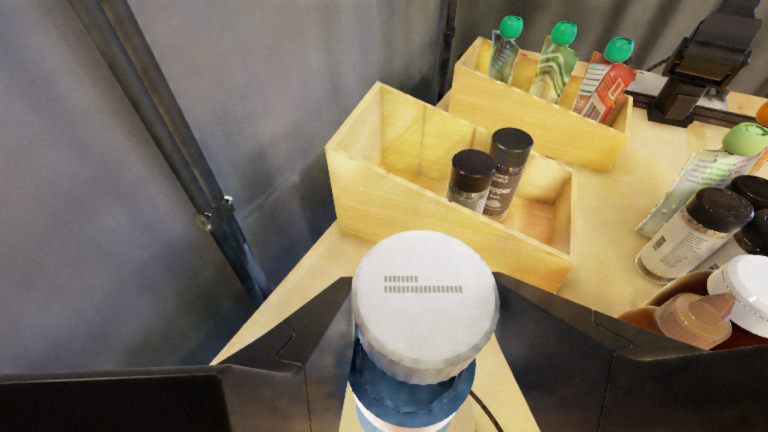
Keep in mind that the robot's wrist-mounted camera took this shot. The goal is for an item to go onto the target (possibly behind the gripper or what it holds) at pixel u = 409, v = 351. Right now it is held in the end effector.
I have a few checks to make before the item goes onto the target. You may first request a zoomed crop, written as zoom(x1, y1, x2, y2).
zoom(250, 122, 560, 432)
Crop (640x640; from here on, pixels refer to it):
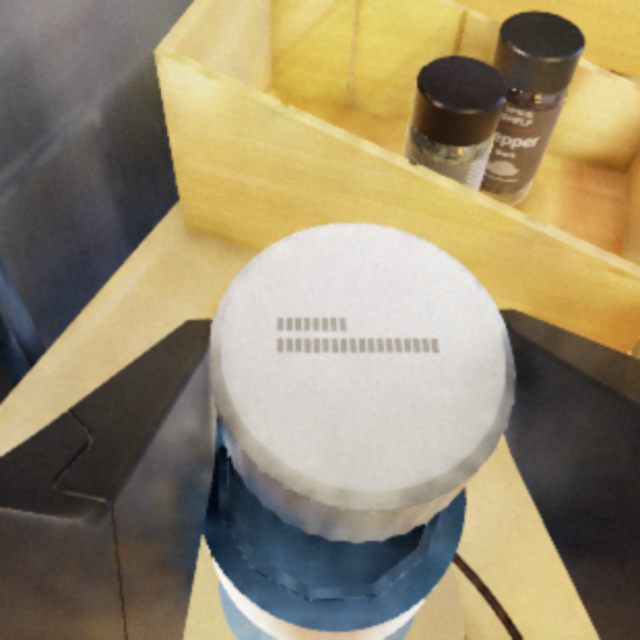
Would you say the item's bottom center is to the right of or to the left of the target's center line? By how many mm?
right, 1.3 mm
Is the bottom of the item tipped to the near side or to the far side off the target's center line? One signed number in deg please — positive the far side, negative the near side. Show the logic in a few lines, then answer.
If it were straight, the item would be seen about 25° from end-on
It's seen about 21° from end-on
Its back end leans 25 - 21 = 4° to the near side, so its bottom points to the far side
Answer: +4
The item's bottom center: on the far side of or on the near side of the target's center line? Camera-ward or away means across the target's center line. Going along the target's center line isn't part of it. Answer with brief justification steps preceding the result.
Bottom at (348, 402), target at (329, 472)
Gap along the axis ≈ 4.6 mm
Pushed straight on, it lands at (346, 414)
Its miss has a component of 59.9 px to the far side
Scale that way ≈ 6.14 px/mm
Offset = 59.9 / 6.14 = 9.8 mm
Answer: far side
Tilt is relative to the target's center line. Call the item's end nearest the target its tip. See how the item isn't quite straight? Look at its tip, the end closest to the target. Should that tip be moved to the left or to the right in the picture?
Right
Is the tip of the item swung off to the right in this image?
No.
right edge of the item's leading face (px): (479, 427)
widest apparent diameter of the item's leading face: 265 px
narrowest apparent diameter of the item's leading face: 248 px
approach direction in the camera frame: [0.01, 0.66, 0.75]
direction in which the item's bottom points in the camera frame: [0.00, 0.60, 0.80]
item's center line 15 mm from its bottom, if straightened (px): (355, 356)
